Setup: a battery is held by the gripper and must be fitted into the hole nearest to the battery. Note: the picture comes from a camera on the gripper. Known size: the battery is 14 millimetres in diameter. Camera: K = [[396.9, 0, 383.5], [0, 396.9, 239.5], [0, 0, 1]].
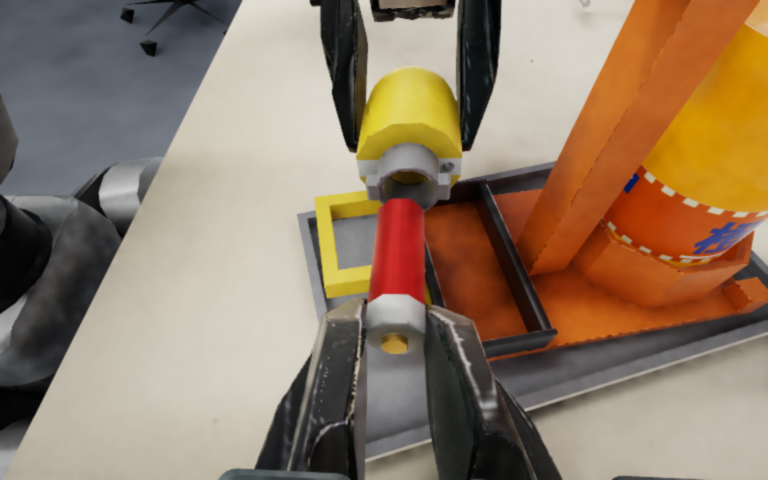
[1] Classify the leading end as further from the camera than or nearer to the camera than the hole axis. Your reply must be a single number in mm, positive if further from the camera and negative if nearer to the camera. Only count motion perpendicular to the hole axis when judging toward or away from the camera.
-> 5.0

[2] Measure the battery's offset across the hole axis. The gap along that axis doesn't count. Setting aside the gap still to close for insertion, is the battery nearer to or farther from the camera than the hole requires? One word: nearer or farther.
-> farther

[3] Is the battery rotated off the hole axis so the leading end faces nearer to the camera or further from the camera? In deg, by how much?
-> 4.7° further

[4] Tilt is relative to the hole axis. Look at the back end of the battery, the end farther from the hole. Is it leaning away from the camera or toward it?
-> Toward it

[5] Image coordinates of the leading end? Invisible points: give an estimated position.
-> x=401, y=214

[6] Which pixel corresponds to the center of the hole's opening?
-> x=407, y=192

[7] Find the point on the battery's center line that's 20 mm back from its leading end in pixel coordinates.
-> x=398, y=262

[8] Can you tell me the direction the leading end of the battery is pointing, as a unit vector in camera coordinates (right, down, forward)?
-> [0.06, -0.71, 0.70]

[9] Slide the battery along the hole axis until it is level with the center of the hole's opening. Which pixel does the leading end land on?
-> x=401, y=204

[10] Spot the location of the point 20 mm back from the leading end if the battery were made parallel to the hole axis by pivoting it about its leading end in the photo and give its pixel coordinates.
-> x=398, y=266
